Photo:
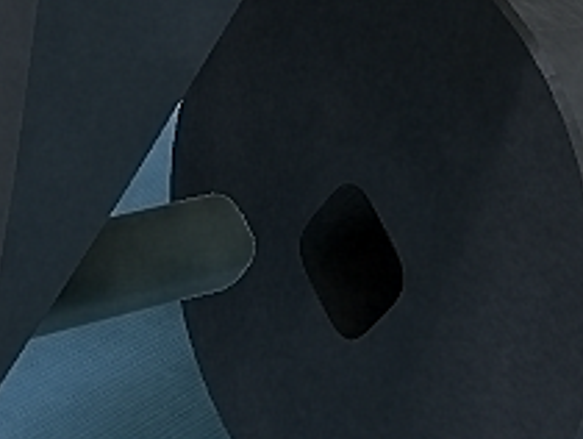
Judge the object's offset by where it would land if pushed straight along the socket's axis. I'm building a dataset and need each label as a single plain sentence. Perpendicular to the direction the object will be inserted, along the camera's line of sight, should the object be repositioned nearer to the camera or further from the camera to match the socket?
It should be repositioned further from the camera.
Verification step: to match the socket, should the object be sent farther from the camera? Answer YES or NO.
YES
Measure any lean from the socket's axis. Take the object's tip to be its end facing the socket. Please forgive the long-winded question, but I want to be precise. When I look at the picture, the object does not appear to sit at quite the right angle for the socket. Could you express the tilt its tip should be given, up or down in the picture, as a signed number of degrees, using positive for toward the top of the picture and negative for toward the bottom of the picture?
-3°
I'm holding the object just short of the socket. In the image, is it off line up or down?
up
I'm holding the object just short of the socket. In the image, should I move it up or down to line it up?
down
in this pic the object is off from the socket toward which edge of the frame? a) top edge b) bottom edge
a
